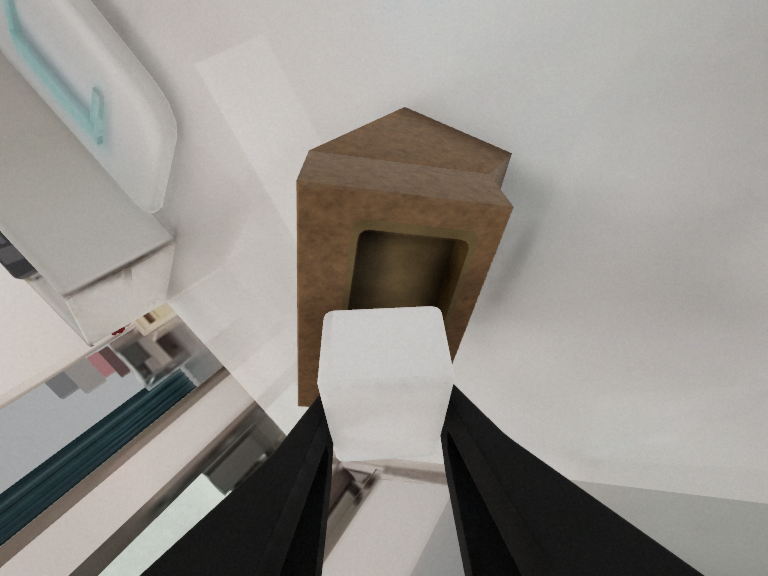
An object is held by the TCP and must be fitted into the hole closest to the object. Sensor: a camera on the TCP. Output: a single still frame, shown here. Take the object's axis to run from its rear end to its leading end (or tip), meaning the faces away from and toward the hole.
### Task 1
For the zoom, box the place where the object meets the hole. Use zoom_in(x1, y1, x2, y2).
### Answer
zoom_in(240, 190, 530, 480)
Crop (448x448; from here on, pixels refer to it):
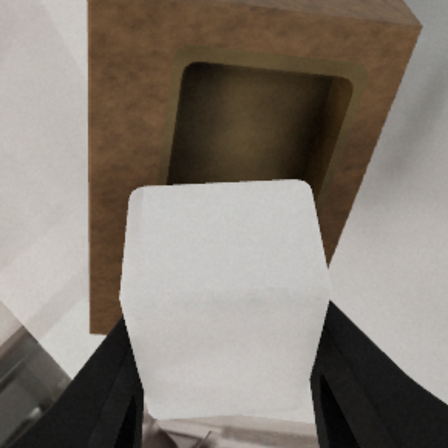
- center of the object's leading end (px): (220, 261)
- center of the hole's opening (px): (245, 177)
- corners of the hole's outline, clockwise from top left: (177, 58), (357, 78), (295, 263), (157, 254)
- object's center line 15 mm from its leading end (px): (223, 328)
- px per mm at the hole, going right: 4.4
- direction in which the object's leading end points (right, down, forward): [-0.04, -0.72, 0.69]
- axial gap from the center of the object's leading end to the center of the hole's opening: 1.76 cm
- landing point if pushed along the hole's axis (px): (217, 204)
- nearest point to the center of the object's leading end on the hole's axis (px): (251, 233)
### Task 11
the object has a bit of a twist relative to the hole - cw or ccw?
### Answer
ccw
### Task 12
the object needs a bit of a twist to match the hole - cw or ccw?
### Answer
cw
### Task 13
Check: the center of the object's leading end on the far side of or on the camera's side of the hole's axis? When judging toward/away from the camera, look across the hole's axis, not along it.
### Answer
far side
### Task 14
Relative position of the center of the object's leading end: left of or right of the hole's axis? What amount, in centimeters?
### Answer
0.69 cm left
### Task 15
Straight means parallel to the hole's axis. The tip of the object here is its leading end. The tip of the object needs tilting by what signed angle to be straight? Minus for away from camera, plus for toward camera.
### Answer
-8°
